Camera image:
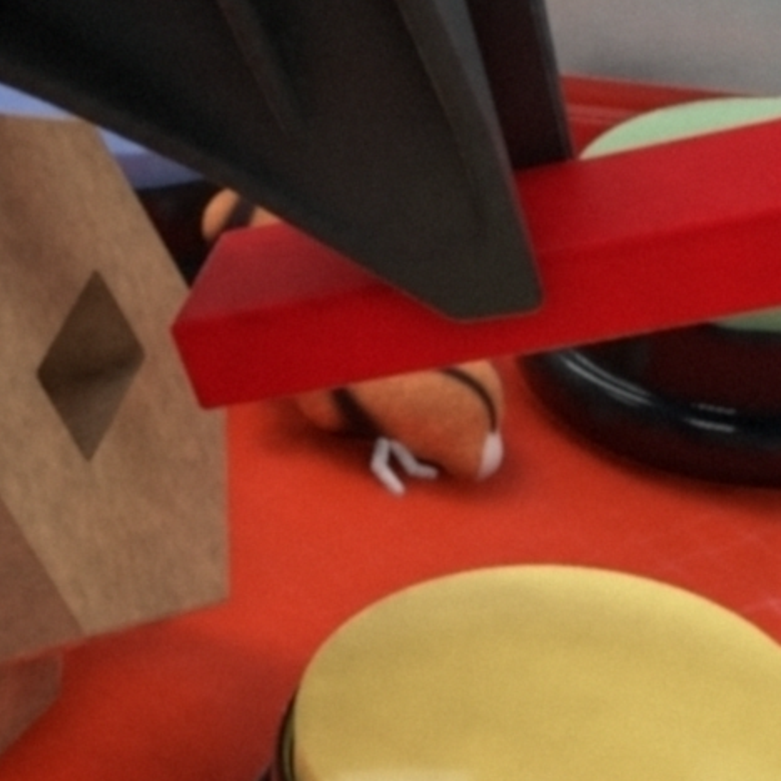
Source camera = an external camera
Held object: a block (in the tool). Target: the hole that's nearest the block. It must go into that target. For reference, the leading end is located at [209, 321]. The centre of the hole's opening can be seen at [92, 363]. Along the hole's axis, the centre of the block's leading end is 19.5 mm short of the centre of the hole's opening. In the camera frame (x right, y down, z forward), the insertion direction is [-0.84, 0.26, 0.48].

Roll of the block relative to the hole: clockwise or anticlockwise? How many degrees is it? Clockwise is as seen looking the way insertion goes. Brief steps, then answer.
Across its leading end, its midline runs from [192, 277] to [225, 364]
Matched to the hole, that would run from [192, 278] to [226, 363]
So it's rolled about 2° clockwise
=> clockwise, 2°

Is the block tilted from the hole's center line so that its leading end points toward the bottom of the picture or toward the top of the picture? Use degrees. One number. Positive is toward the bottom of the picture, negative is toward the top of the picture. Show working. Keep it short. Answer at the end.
Leading end at [209, 321]
50 mm back along its center line: [556, 254]
If it were straight, that would be at [537, 206]
The difference has a component of 50.8 px toward the bottom of the picture
At about 7.7 px/mm, that's 50.8 / 7.7 = 6.6 mm
Its tail end leans asin(6.6 / 50) = 8° that way, so its leading end points toward the top of the picture
=> -8

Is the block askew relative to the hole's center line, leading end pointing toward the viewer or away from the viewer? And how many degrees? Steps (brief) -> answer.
If it were straight, the block would be seen about 64° from end-on
It's seen about 67° from end-on
Its tail end leans 67 - 64 = 3° away from the viewer, so its leading end points toward the viewer
=> toward, 3°

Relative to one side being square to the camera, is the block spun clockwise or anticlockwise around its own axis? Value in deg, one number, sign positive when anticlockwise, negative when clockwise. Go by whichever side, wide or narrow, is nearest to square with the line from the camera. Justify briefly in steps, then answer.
Across its leading end, its midline runs from [192, 277] to [225, 364]
Square to the camera, that would run from [199, 271] to [218, 370]
So it's rolled about 25° anticlockwise
=> 25
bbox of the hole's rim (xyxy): [33, 265, 147, 466]
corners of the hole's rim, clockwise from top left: [96, 265], [147, 354], [88, 466], [33, 374]
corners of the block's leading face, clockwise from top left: [220, 230], [251, 315], [198, 416], [163, 327]
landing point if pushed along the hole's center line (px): [91, 362]
